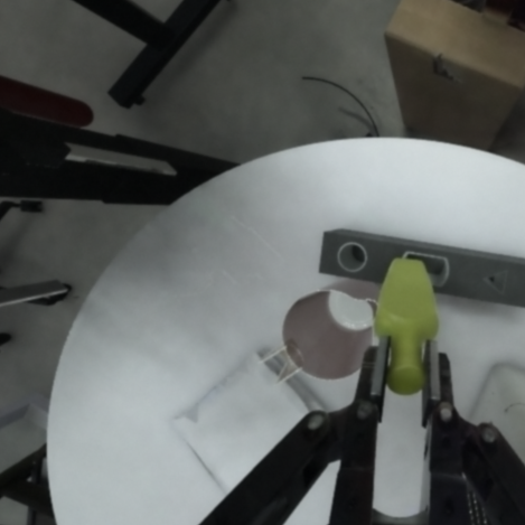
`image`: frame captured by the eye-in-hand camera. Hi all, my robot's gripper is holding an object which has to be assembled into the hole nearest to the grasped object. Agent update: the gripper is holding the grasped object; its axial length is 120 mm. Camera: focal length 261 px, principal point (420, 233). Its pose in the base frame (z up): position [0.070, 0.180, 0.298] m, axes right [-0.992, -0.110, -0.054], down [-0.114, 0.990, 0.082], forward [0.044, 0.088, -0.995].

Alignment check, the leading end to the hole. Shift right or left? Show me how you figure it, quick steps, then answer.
Leading end at (407, 269), hole at (424, 269)
Gap along the axis ≈ 5.9 mm
Pushed straight in, it lands at (408, 268)
Its miss has a component of 16.1 px left
Scale that way ≈ 1.03 px/mm
Offset = 16.1 / 1.03 = 15.6 mm
So: right
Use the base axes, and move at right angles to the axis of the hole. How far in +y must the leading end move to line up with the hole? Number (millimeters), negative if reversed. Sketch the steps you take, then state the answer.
Move right ≈ 15.7 mm, along [-0.99, -0.11, 0.00]
Move down in the image ≈ 0.7 mm, along [-0.11, 0.99, 0.00]
y: 15.7 × -0.11 + 0.7 × 0.99 = -1.0 mm
So: -1.0
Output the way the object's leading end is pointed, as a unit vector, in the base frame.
[0.13, -0.27, -0.95]
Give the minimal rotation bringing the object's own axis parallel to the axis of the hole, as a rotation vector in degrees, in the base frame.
[16, 7, 0]
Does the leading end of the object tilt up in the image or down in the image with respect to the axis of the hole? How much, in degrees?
up, 16°
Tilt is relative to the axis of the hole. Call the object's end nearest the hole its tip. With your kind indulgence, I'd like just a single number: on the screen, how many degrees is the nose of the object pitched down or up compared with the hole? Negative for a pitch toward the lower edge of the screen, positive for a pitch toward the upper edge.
+16°
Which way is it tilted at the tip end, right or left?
left
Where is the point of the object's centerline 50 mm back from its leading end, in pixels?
(407, 301)
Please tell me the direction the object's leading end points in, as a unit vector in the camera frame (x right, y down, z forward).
[-0.04, -0.36, 0.93]
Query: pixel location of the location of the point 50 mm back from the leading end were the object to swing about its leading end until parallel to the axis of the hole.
(400, 283)
